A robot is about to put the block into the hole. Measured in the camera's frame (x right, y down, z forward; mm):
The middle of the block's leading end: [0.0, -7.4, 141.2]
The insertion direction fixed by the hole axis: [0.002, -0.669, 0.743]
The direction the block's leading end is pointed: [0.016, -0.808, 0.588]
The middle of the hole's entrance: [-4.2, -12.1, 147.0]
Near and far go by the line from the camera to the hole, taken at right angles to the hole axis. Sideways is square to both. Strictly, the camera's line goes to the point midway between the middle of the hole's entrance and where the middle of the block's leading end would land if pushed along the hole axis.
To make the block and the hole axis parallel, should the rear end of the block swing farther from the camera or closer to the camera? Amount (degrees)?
12° closer

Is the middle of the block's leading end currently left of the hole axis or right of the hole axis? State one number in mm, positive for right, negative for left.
4.2

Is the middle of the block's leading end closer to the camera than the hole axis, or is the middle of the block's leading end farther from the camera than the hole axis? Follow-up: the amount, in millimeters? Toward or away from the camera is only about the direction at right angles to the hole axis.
0.5 mm closer

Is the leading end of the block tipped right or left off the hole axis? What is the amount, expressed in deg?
1° right
